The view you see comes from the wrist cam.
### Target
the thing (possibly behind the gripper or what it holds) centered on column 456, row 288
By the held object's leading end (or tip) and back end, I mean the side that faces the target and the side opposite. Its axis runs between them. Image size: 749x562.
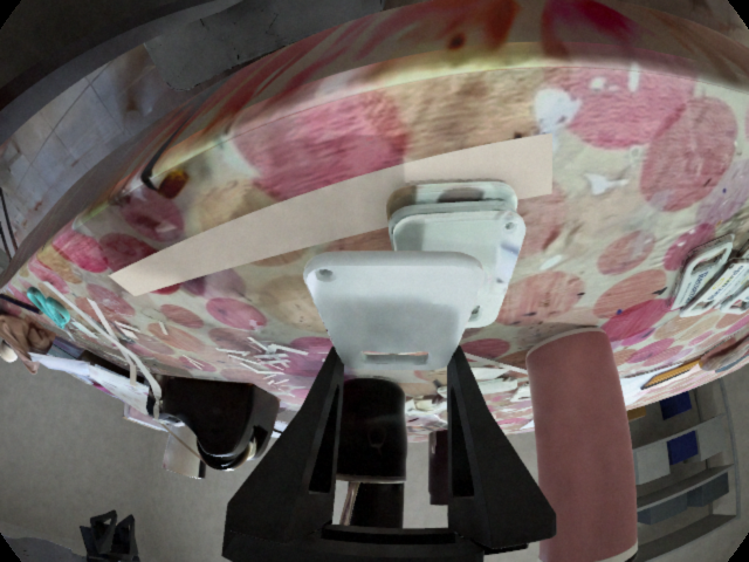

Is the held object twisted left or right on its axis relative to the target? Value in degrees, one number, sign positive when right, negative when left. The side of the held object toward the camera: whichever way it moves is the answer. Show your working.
Across its leading end, its midline runs from (327, 321) to (463, 322)
Matched to the target, that would run from (328, 324) to (463, 319)
So it's rolled about 5° right
Answer: 5

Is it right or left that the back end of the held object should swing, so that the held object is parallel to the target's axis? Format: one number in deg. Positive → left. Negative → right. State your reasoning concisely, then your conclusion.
Leading end at (394, 322)
10 mm back along its center line: (394, 350)
If it were straight, that would be at (394, 350)
The difference has a component of 0.4 px left
At about 3.14 px/mm, that's 0.4 / 3.14 = 0.1 mm
Its back end leans asin(0.1 / 10) = 1° that way, so its leading end points right
Answer: -1

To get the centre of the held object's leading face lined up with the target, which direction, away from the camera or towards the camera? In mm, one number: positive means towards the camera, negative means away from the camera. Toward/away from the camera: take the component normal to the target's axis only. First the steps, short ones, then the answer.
Leading end at (394, 322), target at (456, 288)
Gap along the axis ≈ 27.1 mm
Pushed straight on, it lands at (395, 258)
Its miss has a component of 33.9 px towards the camera
Scale that way ≈ 1.46 px/mm
Offset = 33.9 / 1.46 = 23.2 mm
Answer: -23.2
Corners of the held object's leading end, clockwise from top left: (298, 249), (489, 249), (447, 361), (344, 359)
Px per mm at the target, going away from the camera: 1.3
